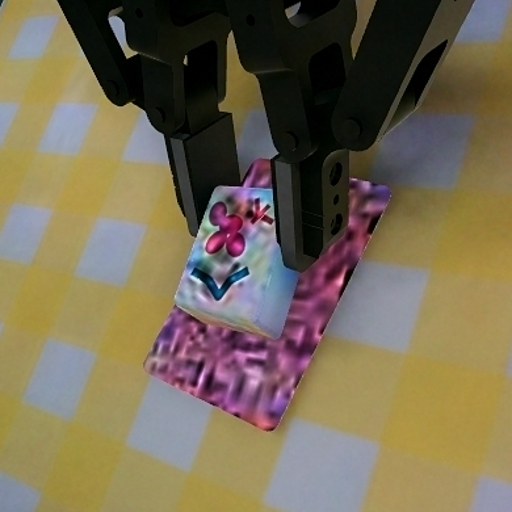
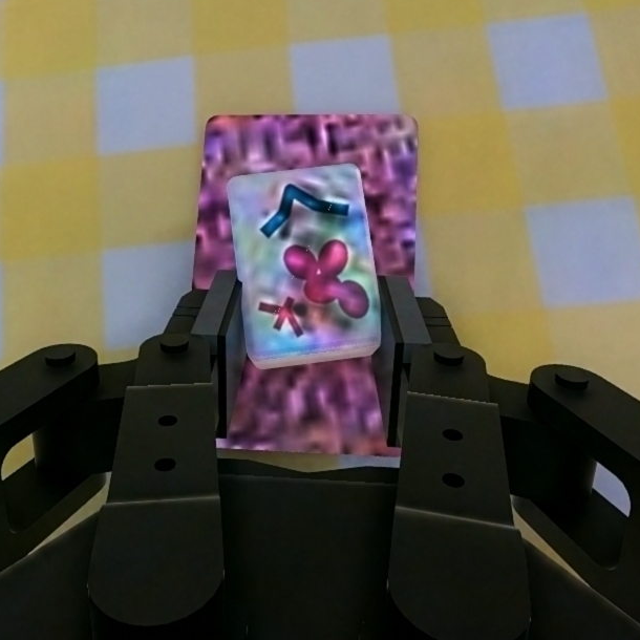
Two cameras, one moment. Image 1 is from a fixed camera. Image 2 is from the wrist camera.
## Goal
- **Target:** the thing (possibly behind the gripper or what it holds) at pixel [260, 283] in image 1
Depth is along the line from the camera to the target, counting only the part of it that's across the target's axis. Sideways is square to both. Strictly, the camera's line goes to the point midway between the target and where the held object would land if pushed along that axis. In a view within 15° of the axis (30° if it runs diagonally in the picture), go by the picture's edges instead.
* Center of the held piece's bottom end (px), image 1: (259, 273)
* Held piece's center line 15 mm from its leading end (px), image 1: (240, 254)
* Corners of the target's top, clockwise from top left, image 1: (251, 154), (395, 187), (271, 440), (139, 368)
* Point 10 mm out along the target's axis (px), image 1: (248, 271)
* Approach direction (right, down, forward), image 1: [0.47, 0.33, 0.82]
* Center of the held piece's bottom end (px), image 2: (303, 277)
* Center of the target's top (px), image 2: (304, 271)
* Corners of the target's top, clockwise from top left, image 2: (206, 109), (418, 114), (419, 460), (177, 446)
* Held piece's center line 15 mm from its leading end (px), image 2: (303, 263)
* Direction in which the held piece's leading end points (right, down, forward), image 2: [0.06, 0.27, 0.96]
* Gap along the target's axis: 3.5 mm
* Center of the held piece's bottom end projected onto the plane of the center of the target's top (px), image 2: (303, 280)
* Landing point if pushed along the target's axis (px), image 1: (263, 277)

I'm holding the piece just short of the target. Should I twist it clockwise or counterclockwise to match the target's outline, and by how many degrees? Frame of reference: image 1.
Clockwise, 9 degrees.

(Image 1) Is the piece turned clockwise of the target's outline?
No.

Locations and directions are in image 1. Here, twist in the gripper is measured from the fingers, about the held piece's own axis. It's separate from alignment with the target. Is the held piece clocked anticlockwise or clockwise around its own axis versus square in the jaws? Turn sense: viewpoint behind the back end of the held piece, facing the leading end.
Anticlockwise

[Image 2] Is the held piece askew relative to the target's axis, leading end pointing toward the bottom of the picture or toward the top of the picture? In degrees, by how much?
0°

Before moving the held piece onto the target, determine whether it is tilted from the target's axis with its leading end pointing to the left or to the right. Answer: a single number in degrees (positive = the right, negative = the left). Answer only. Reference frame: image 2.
0
